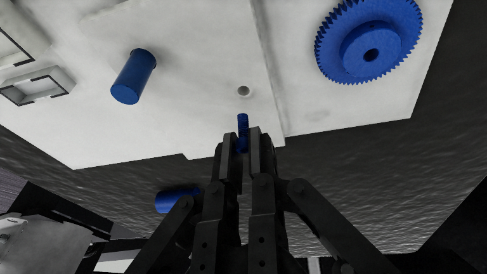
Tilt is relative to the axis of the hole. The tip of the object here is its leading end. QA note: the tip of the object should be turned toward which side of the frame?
Right
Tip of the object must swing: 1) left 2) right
2
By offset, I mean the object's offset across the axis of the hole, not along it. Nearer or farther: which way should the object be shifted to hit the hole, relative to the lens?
Nearer
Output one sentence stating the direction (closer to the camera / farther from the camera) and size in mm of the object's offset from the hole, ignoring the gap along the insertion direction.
The object is 5.4 mm farther from the camera.
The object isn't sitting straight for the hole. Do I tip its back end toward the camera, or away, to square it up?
Toward
